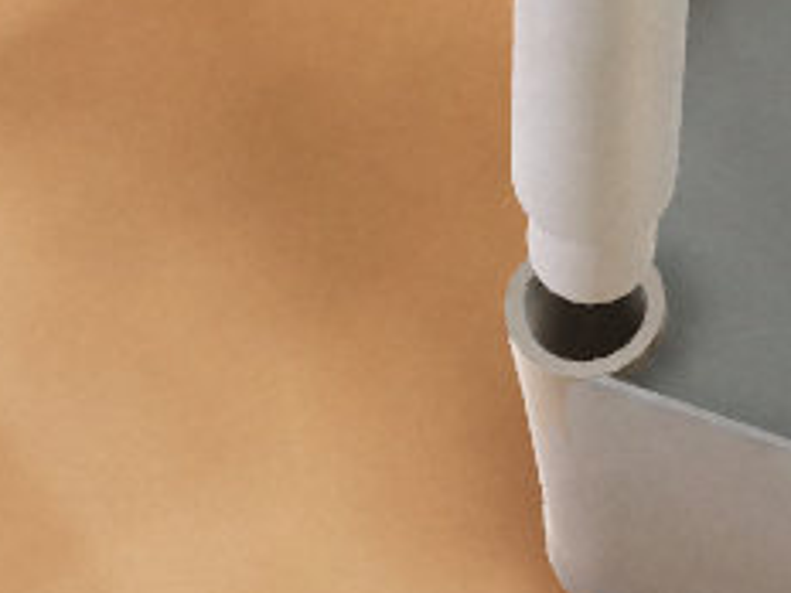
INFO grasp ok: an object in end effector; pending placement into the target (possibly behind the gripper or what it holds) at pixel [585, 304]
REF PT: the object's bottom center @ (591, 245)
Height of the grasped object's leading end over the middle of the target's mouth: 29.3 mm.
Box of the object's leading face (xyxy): [528, 188, 654, 303]
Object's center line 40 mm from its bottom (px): (598, 74)
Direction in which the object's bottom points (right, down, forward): [-0.05, 0.42, 0.91]
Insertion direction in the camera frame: [0.07, 0.46, 0.88]
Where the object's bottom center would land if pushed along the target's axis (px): (620, 372)
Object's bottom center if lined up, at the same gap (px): (555, 175)
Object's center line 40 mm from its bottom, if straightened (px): (549, 57)

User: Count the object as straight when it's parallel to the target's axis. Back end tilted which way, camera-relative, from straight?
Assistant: Toward the camera.

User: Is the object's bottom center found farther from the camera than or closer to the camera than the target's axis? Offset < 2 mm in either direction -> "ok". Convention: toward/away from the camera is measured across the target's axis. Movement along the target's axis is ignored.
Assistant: Closer

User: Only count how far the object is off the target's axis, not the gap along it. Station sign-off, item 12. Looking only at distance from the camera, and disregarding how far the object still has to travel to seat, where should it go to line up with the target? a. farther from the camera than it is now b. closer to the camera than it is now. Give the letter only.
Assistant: a

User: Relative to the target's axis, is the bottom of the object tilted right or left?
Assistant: Left

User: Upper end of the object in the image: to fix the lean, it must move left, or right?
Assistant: left

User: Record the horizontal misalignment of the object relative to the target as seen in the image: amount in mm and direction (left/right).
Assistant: 1.9 mm right

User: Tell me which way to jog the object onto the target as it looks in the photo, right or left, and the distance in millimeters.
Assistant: Left, 1.9 millimeters
